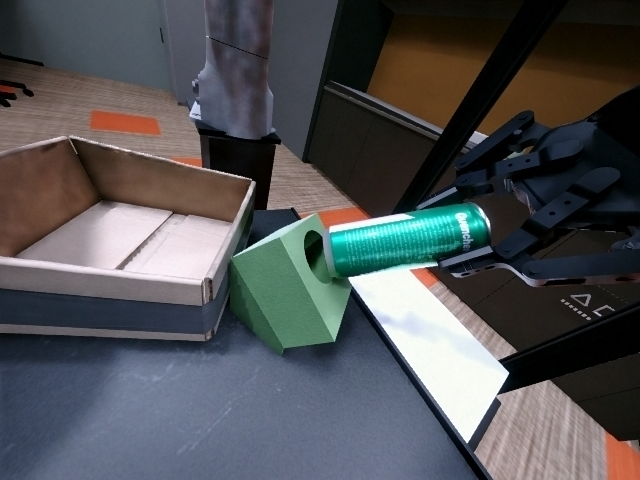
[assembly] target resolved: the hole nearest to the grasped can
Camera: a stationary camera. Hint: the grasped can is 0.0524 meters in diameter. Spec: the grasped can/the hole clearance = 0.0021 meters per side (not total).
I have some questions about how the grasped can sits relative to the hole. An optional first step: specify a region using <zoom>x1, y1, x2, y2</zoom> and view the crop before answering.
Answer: <zoom>250, 130, 530, 410</zoom>
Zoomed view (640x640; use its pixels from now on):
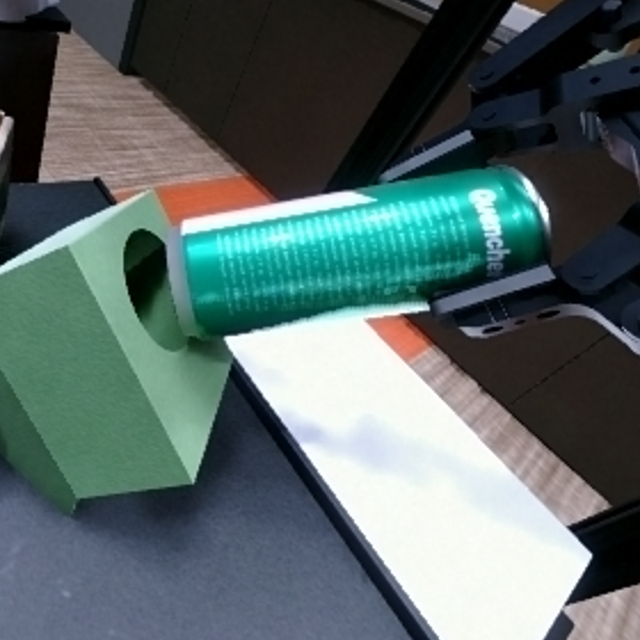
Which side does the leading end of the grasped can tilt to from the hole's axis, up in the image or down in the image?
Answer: up
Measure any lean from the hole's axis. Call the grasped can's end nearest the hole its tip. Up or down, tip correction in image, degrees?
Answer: Down 10°
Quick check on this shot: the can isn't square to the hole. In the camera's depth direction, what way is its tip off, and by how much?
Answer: Toward the camera, 17°
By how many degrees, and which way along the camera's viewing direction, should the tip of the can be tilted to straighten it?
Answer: 17° away from the camera
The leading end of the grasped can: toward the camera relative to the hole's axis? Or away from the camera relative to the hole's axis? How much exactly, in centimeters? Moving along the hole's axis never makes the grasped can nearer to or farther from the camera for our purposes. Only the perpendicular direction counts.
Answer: Unclear from this view: somewhere between 0.50 cm toward and 0.50 cm away. A closer look or another angle would help.
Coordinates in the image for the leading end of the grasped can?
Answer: [176, 282]
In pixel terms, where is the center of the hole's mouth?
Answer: [160, 288]
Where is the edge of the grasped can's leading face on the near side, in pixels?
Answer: [169, 287]
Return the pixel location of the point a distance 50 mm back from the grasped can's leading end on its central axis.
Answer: [293, 263]
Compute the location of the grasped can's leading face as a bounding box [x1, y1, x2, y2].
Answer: [165, 229, 187, 335]
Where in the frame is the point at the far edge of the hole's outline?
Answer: [184, 280]
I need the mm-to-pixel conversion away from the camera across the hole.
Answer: 1.0
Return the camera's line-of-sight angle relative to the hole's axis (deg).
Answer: 64°
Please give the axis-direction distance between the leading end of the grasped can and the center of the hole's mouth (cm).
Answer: 0.85 cm
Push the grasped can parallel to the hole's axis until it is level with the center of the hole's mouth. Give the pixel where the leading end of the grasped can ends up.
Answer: [160, 287]
